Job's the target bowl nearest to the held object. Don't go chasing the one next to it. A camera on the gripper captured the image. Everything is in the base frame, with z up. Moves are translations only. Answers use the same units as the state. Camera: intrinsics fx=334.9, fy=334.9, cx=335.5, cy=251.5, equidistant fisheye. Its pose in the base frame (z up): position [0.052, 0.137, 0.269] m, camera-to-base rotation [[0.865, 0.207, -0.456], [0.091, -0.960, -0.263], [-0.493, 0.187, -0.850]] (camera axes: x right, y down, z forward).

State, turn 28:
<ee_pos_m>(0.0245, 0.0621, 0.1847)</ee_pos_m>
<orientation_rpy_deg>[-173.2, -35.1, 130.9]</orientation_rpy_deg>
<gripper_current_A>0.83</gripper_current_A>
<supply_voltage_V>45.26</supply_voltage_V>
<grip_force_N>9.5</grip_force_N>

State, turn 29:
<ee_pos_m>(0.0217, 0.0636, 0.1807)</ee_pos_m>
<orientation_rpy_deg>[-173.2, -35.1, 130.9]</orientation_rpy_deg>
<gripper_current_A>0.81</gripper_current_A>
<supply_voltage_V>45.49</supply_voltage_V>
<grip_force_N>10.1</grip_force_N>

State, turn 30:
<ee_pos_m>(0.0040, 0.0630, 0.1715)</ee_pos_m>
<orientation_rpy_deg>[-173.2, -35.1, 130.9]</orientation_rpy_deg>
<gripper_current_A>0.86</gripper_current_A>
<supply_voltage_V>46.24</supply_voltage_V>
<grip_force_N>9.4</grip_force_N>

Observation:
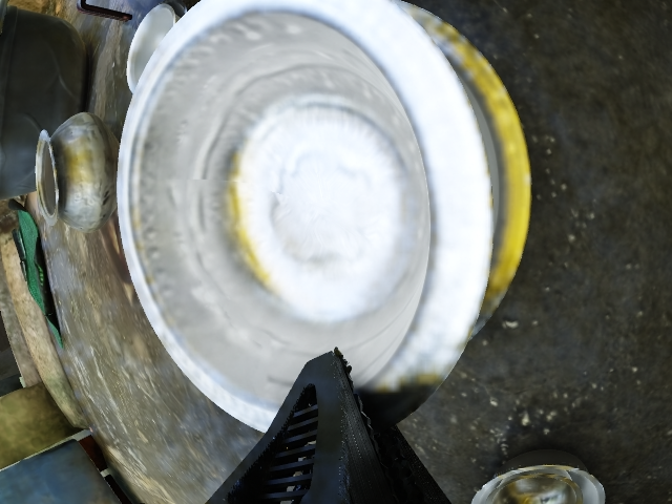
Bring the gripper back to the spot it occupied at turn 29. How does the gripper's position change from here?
(0.0177, 0.0006, 0.0092)
